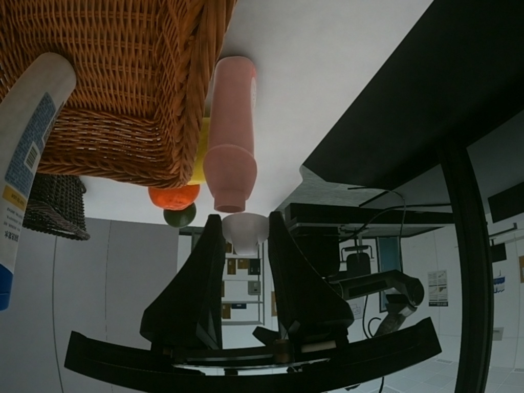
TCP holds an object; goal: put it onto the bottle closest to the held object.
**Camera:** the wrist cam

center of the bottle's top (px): x=229, y=209
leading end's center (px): x=246, y=221
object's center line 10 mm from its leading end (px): x=245, y=238
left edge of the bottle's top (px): x=213, y=208
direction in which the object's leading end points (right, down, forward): [-0.02, -0.88, 0.47]
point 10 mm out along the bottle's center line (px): x=229, y=225
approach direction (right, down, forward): [-0.01, -0.94, 0.33]
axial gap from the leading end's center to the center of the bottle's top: 8.1 mm
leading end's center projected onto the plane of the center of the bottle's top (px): x=246, y=208
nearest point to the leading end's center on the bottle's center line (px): x=229, y=222
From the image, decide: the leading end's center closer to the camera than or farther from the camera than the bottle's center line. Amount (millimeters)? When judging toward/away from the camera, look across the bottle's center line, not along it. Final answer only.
3.1 mm closer
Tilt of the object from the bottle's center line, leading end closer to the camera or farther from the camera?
farther
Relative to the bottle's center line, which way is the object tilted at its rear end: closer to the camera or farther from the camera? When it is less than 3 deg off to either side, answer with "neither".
closer
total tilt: 8.7 deg
